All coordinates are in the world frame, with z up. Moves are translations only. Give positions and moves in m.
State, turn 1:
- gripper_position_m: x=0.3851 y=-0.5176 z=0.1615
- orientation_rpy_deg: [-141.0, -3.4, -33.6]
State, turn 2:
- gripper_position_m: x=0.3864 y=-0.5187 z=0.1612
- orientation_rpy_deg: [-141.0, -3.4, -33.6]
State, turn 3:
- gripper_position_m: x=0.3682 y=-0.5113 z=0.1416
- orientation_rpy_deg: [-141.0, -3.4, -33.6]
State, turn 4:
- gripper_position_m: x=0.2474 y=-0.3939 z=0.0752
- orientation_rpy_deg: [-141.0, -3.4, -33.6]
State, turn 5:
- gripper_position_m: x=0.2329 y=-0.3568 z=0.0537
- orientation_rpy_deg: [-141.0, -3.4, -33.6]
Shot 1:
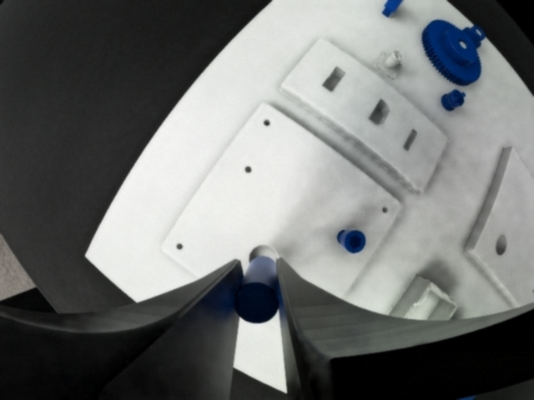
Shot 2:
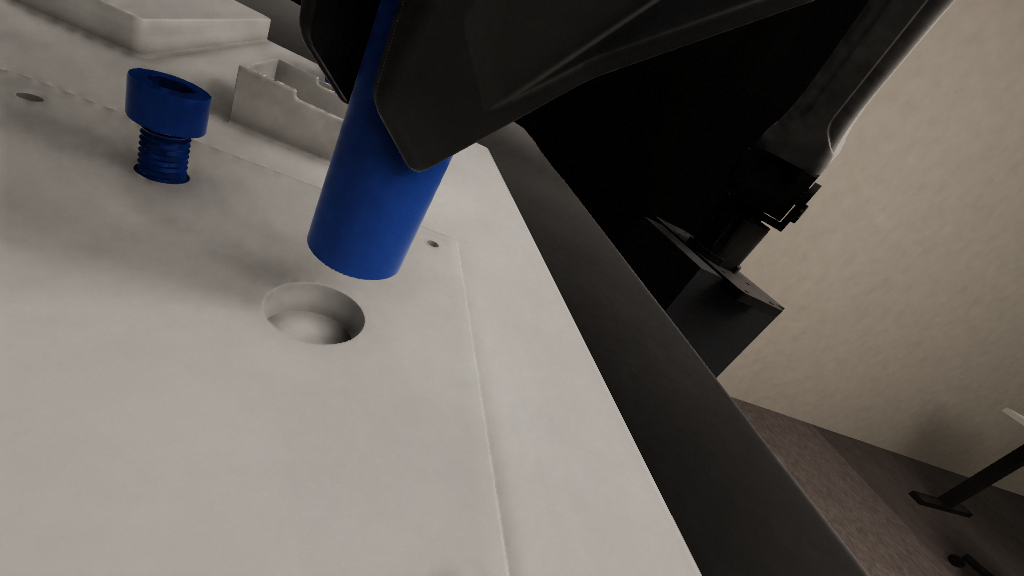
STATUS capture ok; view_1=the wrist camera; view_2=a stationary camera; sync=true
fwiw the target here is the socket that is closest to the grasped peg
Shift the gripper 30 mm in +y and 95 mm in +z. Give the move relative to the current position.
x=0.0000 y=0.0300 z=0.0950

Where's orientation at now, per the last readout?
[-141.0, -3.4, -33.6]

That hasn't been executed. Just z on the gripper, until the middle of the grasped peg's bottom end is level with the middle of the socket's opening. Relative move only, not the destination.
x=0.0000 y=0.0000 z=-0.0138
